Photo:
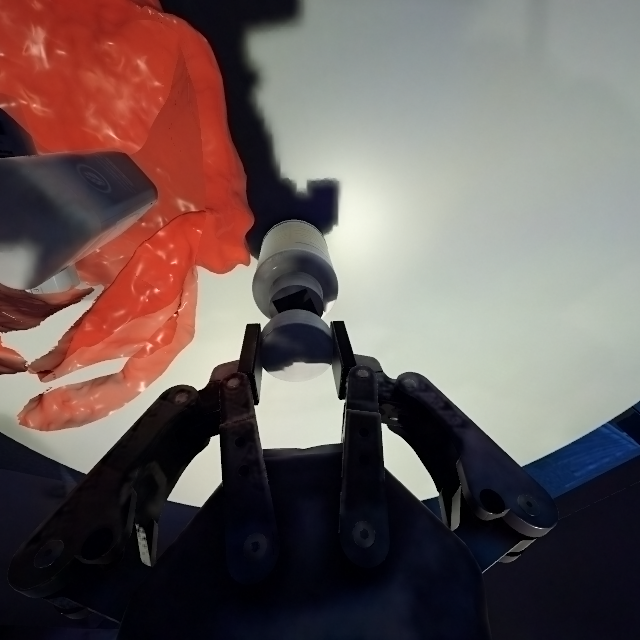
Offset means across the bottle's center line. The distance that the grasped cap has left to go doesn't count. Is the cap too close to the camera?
No.
